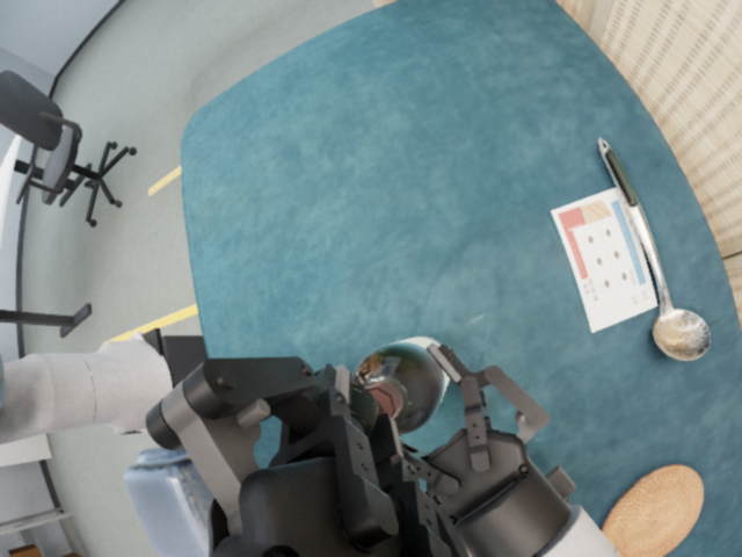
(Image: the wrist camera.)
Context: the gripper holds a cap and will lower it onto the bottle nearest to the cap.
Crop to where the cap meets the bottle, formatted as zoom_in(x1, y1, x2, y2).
zoom_in(290, 340, 420, 470)
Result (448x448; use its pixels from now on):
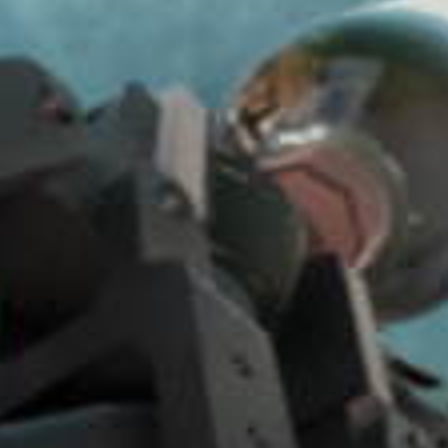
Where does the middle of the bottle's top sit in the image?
(291, 233)
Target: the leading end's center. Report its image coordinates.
(210, 222)
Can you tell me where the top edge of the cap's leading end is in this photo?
(194, 145)
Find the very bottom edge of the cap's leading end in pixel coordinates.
(224, 292)
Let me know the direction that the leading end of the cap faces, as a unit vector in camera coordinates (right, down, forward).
[0.23, -0.34, 0.91]
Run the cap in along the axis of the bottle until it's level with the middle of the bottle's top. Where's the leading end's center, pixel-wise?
(246, 200)
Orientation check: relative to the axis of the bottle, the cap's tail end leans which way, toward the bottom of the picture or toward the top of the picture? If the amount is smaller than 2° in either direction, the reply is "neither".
Down
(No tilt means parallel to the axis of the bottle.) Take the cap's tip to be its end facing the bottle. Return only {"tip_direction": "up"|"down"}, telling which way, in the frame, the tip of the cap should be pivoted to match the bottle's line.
{"tip_direction": "down"}
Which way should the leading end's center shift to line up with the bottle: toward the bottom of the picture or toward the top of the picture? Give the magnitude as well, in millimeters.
Down, 5.1 mm
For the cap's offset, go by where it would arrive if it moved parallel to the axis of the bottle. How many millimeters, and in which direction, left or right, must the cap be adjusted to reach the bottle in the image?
7.8 mm, right
